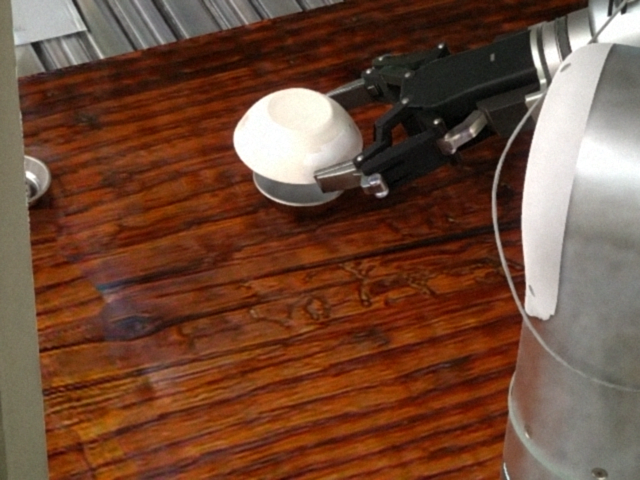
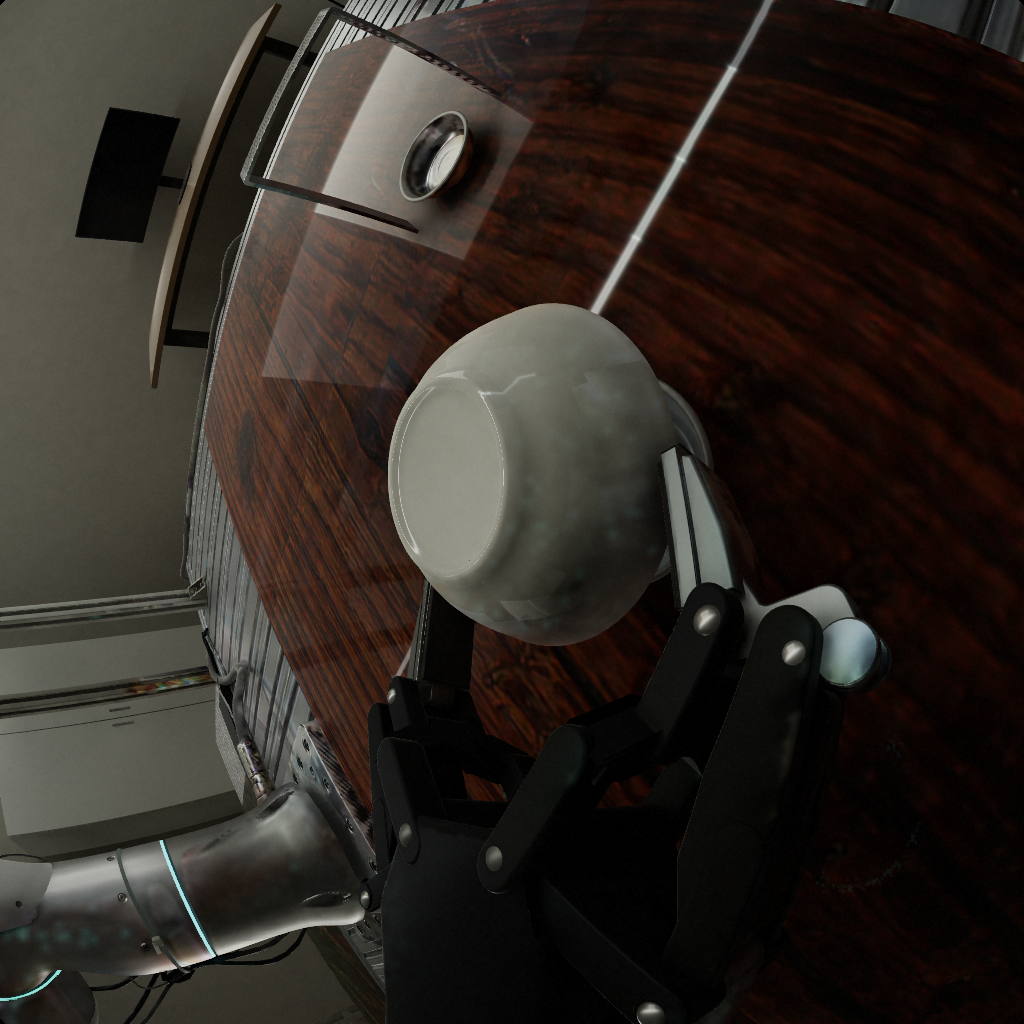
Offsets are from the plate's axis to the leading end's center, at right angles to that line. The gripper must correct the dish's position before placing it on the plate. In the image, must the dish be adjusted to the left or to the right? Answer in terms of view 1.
To the right
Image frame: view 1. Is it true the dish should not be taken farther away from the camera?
No
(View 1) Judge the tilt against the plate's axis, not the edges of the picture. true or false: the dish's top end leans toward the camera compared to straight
true
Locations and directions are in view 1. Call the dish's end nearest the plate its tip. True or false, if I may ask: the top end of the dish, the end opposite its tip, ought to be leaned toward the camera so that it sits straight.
False
